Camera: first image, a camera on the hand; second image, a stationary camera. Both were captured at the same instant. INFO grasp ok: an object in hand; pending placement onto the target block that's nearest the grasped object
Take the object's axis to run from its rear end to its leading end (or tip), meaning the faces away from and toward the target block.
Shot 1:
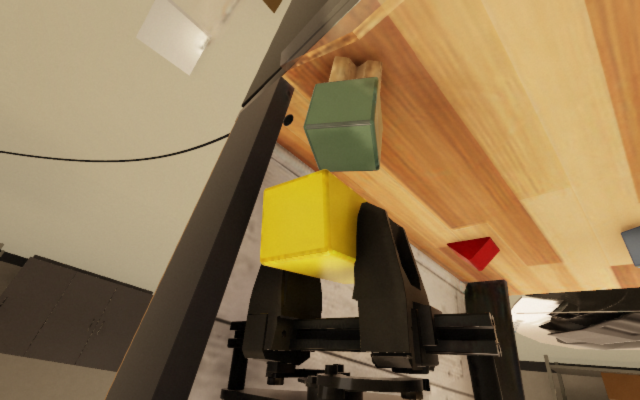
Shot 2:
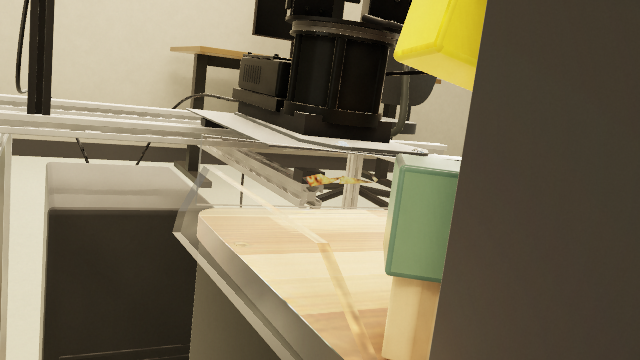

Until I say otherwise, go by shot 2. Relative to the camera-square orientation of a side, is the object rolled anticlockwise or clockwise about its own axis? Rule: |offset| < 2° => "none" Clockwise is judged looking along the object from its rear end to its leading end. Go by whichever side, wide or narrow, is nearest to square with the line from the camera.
Anticlockwise
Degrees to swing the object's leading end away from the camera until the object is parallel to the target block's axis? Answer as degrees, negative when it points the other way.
10
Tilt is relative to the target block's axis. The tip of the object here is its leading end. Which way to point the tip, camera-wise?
Away from the camera.
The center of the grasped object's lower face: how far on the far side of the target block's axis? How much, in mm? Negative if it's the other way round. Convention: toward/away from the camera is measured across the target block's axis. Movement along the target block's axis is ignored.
-0.3
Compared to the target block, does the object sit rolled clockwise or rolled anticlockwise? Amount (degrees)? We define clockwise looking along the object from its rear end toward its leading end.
19° anticlockwise
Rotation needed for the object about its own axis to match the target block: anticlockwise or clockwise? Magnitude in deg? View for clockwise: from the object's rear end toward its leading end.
19° clockwise
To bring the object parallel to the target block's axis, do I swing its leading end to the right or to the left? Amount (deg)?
10° right
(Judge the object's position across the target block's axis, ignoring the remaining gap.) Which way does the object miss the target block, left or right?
right
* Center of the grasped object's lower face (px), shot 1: (335, 205)
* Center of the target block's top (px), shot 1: (342, 150)
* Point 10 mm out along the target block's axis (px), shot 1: (339, 168)
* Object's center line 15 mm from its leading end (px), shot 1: (337, 239)
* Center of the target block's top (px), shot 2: (451, 164)
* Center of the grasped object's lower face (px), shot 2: (510, 96)
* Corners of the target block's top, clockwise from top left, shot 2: (396, 152), (495, 165), (519, 180), (398, 164)
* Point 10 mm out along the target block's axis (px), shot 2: (457, 128)
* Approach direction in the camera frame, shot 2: [-0.12, 0.98, 0.17]
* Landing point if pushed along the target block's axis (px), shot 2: (497, 171)
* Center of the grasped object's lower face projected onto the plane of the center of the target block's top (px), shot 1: (341, 169)
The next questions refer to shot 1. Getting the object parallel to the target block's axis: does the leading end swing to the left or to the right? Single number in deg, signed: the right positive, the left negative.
11
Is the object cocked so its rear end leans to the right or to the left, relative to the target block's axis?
Right
